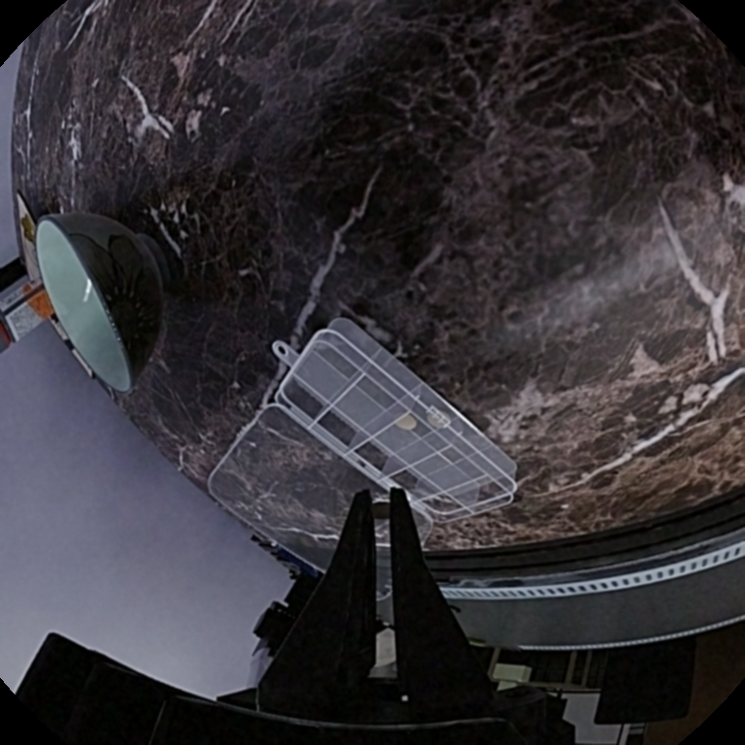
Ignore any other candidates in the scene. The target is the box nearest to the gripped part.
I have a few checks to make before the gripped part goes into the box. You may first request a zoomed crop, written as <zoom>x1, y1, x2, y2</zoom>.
<zoom>290, 380, 480, 570</zoom>
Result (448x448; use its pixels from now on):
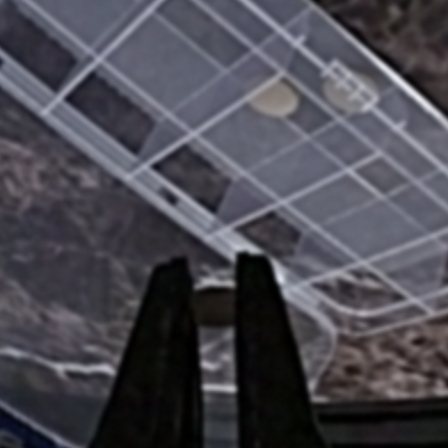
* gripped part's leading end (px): (217, 292)
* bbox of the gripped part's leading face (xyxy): [182, 277, 252, 305]
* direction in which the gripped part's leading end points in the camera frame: [0.00, -0.68, 0.73]
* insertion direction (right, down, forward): [0.38, -0.59, 0.71]
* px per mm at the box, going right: 5.1
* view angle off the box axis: 52.2°
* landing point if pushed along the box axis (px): (281, 144)
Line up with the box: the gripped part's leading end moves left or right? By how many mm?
right, 0.3 mm
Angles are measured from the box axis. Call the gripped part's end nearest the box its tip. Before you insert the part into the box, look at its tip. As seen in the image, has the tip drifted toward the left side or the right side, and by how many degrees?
The left side, 22.1 degrees
